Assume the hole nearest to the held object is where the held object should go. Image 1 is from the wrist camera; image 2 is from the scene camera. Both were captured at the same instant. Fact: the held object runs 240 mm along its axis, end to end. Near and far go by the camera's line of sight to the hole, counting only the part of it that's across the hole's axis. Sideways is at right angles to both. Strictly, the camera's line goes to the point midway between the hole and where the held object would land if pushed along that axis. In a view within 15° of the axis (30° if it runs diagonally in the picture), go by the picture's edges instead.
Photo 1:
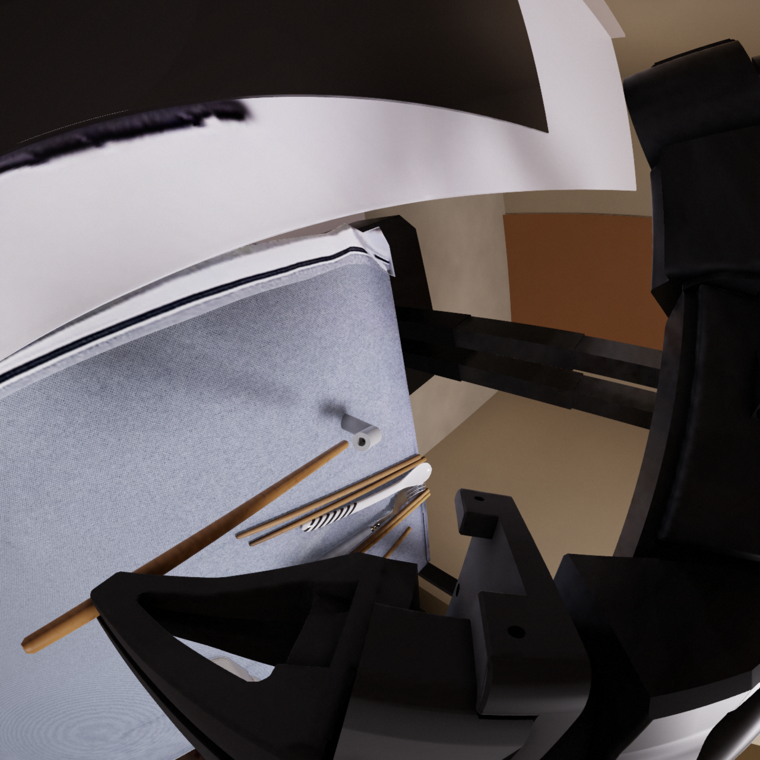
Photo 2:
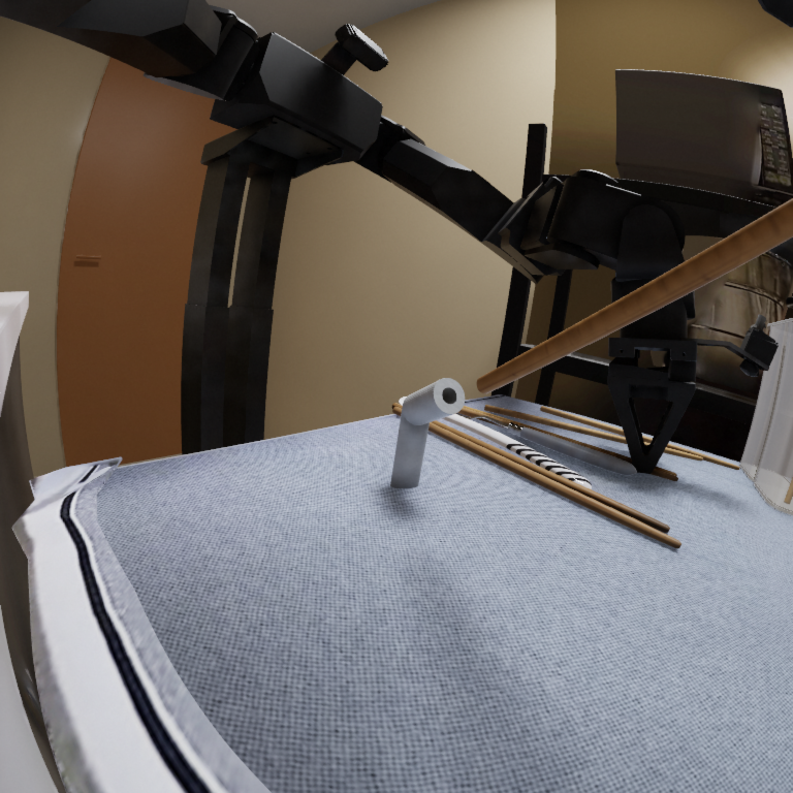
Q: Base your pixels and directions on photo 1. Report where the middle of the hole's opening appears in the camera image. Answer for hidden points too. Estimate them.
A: (361, 441)

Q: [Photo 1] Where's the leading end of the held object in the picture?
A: (345, 443)

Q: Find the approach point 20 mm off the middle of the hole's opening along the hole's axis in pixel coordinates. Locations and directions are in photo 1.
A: (352, 447)

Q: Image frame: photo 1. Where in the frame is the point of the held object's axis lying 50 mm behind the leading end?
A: (318, 462)

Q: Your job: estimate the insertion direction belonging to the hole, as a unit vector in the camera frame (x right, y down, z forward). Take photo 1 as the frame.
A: [0.30, -0.05, 0.95]

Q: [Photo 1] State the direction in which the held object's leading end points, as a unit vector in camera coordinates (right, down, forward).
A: [0.25, -0.07, 0.97]

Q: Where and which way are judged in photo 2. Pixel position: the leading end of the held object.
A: (482, 386)

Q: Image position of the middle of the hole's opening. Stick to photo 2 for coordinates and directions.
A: (449, 395)

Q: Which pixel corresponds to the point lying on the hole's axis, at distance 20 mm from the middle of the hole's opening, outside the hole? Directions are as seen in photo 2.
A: (476, 384)

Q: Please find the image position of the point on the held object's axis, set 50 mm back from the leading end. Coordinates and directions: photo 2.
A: (589, 330)

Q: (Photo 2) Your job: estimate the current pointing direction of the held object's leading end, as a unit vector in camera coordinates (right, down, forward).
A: [-0.41, 0.28, 0.87]

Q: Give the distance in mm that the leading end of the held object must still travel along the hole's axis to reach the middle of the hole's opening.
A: 28.6 mm

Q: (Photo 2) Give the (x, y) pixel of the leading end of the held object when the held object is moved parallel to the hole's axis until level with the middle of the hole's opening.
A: (442, 402)

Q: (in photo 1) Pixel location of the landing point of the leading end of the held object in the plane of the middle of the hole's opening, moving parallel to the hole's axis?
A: (358, 436)

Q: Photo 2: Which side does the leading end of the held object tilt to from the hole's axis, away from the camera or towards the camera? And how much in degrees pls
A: Towards, 2°

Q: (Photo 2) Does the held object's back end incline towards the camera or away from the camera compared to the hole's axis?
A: Away

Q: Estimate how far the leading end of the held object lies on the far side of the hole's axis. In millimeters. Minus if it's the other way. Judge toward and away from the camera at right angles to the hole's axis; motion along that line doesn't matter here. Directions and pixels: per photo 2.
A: -4.7

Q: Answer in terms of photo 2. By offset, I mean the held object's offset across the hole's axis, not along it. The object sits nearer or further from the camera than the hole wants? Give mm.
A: Nearer, 4.7 mm.

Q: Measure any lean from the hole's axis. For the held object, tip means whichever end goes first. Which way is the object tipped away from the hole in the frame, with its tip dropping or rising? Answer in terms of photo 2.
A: dropping

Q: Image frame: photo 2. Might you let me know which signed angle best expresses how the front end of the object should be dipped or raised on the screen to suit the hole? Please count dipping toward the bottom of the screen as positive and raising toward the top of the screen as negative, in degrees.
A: -3°

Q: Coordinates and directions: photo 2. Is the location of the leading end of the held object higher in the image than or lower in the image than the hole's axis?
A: Lower

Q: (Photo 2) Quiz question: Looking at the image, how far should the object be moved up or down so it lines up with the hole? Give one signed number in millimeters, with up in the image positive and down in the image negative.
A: +1.4 mm

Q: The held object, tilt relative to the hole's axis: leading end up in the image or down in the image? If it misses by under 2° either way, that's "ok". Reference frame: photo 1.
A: Up

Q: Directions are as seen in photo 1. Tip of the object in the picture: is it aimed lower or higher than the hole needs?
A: higher
